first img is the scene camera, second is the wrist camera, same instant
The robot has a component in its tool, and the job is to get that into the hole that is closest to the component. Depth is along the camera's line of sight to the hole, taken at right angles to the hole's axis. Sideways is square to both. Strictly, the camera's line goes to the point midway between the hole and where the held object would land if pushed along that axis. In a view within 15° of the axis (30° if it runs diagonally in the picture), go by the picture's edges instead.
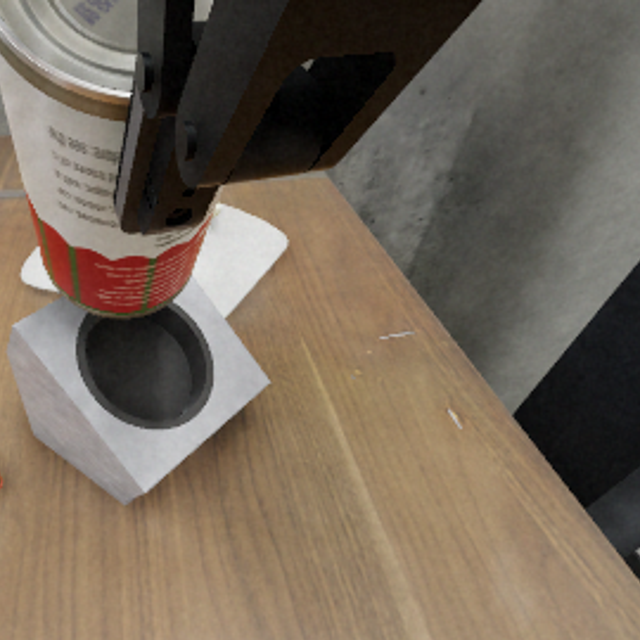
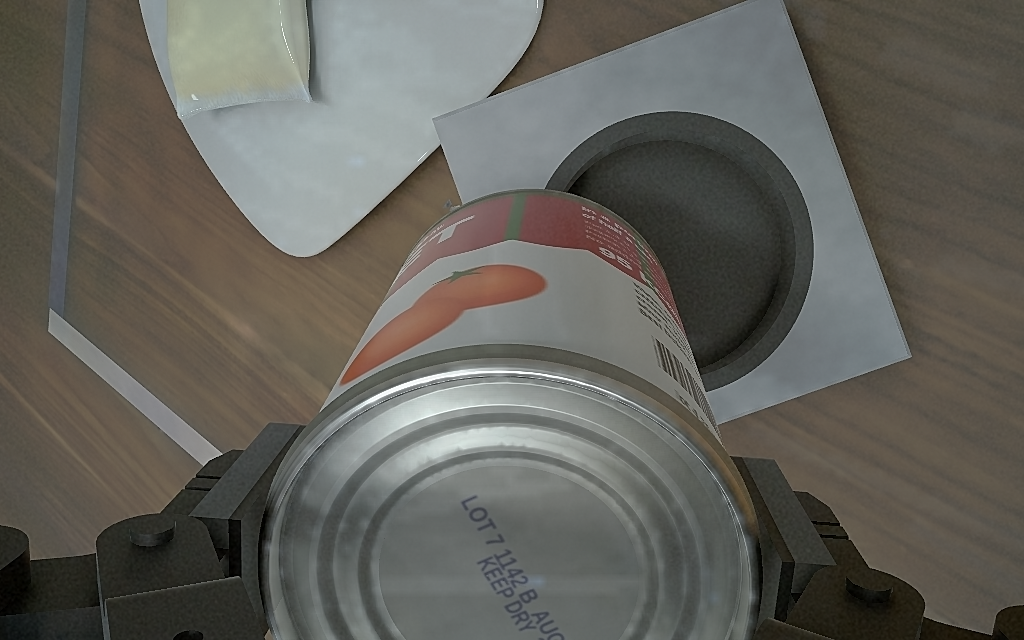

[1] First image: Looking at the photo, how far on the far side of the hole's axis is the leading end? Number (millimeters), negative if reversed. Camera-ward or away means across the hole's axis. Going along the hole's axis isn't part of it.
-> 7.0
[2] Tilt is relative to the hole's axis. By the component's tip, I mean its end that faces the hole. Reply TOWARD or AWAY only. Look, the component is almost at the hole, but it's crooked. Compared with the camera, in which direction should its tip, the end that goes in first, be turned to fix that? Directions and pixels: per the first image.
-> TOWARD
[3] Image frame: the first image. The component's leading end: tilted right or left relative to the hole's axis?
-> right
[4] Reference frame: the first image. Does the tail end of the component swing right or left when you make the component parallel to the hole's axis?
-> right
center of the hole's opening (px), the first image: (149, 358)
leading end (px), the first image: (119, 244)
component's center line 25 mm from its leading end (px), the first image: (121, 204)
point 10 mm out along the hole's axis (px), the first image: (156, 350)
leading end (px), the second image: (531, 329)
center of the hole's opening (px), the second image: (670, 254)
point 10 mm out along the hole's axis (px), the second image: (675, 252)
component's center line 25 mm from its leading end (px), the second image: (527, 371)
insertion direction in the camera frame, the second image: [0.05, -0.02, 1.00]
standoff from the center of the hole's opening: 43.0 mm
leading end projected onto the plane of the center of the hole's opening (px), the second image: (536, 325)
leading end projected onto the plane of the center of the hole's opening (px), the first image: (90, 298)
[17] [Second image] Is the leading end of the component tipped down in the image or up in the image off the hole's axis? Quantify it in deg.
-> 19 degrees up
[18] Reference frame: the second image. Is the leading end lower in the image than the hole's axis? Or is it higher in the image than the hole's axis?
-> lower
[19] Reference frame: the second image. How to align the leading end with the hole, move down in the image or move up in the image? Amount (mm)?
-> 19.8 mm up
